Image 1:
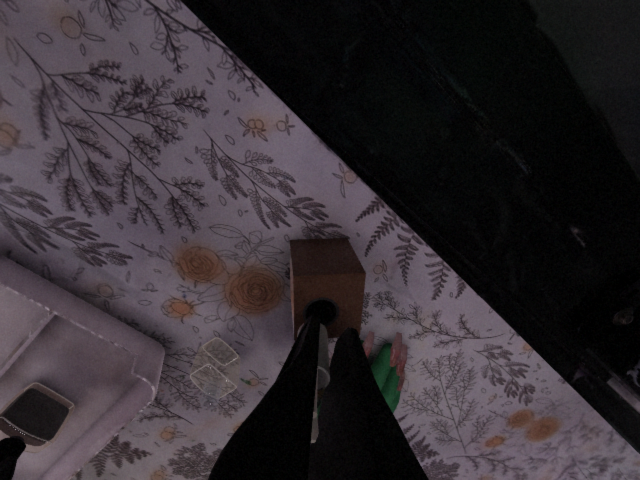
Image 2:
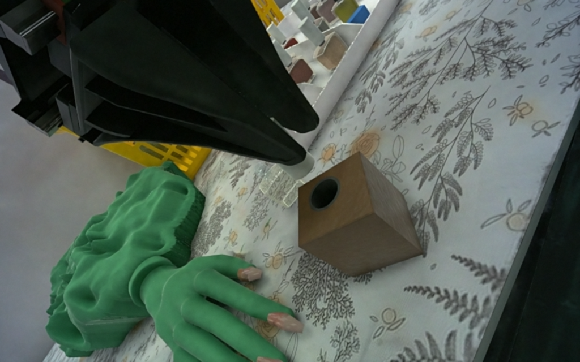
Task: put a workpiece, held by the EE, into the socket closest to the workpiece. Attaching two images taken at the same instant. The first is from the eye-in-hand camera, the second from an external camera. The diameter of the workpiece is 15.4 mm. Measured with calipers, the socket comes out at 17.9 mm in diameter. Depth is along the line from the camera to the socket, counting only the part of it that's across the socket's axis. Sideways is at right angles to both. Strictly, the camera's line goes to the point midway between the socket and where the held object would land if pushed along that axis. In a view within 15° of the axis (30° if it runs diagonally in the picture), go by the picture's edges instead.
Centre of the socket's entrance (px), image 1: [321, 313]
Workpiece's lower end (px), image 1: [312, 332]
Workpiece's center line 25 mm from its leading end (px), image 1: [312, 369]
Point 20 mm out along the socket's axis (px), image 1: [326, 337]
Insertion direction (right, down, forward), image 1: [-0.13, -0.40, 0.91]
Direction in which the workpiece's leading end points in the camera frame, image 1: [-0.02, -0.39, 0.92]
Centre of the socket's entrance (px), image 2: [323, 193]
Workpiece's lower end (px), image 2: [304, 168]
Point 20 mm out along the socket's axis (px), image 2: [298, 174]
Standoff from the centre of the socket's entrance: 15.8 mm
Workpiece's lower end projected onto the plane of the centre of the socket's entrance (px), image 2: [323, 184]
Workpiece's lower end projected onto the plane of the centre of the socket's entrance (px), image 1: [309, 313]
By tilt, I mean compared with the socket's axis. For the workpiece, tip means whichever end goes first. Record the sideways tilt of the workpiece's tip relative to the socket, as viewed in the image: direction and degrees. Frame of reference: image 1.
Right, 6°
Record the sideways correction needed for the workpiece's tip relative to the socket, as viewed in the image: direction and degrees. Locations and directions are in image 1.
Left, 6°
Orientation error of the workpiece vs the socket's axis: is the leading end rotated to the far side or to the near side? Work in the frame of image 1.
Far side
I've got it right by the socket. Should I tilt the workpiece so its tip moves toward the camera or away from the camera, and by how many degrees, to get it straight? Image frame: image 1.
Tip toward the camera, 2°
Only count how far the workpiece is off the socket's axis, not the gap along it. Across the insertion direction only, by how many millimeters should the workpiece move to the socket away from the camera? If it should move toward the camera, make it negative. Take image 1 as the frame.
+1.2 mm
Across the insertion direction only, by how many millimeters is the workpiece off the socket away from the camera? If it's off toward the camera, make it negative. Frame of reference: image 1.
-1.2 mm
